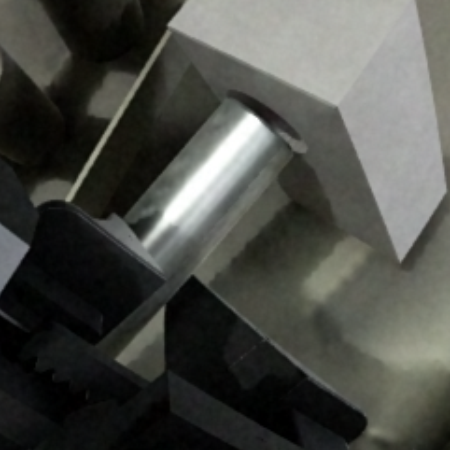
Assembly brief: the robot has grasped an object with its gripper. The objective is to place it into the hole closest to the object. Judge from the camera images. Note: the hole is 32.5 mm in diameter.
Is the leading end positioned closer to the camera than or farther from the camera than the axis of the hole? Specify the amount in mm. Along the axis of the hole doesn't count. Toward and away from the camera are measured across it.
Unclear from this view: somewhere between 7.0 mm closer and 4.0 mm farther. A closer look or another angle would help.
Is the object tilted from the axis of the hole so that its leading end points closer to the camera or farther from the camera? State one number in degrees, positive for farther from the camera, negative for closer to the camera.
-8
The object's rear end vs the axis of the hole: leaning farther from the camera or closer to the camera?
Farther
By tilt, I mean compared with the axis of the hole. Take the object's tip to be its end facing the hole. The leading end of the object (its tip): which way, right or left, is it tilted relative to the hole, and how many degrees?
Right, 3°
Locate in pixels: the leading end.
(261, 124)
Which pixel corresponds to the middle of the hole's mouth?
(266, 121)
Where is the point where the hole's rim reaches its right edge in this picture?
(306, 152)
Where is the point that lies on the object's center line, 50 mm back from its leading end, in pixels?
(159, 243)
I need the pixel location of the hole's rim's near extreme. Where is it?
(274, 111)
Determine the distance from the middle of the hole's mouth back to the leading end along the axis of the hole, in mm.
2.4 mm
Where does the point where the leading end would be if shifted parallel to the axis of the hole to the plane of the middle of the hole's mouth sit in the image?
(266, 118)
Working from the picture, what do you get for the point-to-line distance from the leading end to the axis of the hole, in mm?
3.5 mm
